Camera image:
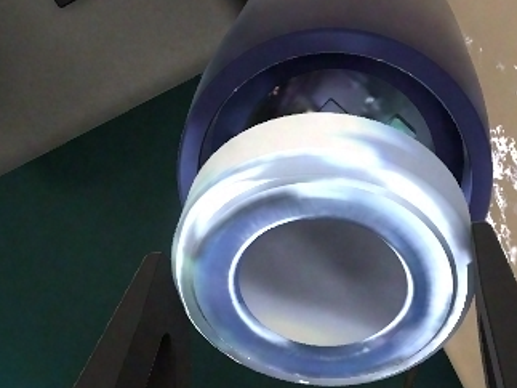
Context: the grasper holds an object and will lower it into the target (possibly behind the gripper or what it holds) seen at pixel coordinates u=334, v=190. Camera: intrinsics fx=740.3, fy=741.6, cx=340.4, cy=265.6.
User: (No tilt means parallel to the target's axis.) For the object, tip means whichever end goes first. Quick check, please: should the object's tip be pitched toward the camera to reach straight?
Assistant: No

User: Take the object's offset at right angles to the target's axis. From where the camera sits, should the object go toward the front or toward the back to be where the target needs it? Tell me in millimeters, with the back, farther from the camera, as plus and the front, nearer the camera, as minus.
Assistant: -4 mm
